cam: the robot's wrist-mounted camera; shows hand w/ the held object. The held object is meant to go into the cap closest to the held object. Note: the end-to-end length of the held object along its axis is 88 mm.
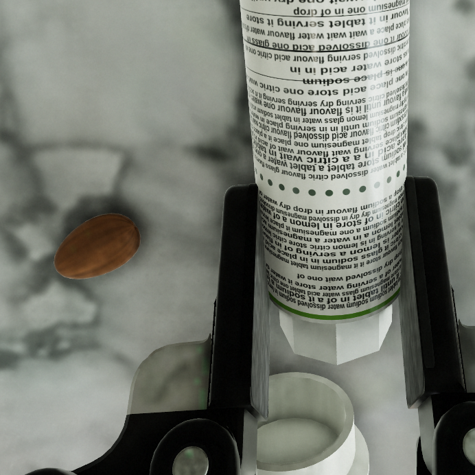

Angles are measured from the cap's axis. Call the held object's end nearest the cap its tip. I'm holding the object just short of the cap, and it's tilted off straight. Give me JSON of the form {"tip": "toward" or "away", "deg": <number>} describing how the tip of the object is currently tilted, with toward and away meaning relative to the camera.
{"tip": "away", "deg": 6.6}
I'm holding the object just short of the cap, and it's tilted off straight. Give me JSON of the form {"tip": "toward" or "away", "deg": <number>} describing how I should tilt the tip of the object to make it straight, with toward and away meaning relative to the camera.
{"tip": "toward", "deg": 6.6}
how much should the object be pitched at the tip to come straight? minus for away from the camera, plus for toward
+6.6°
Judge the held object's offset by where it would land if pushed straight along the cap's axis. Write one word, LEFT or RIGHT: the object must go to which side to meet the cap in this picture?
LEFT
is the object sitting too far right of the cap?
yes
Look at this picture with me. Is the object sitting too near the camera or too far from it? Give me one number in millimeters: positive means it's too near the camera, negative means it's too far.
-3 mm
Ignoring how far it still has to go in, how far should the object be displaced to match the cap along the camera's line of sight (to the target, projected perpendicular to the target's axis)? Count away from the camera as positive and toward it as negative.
-3 mm
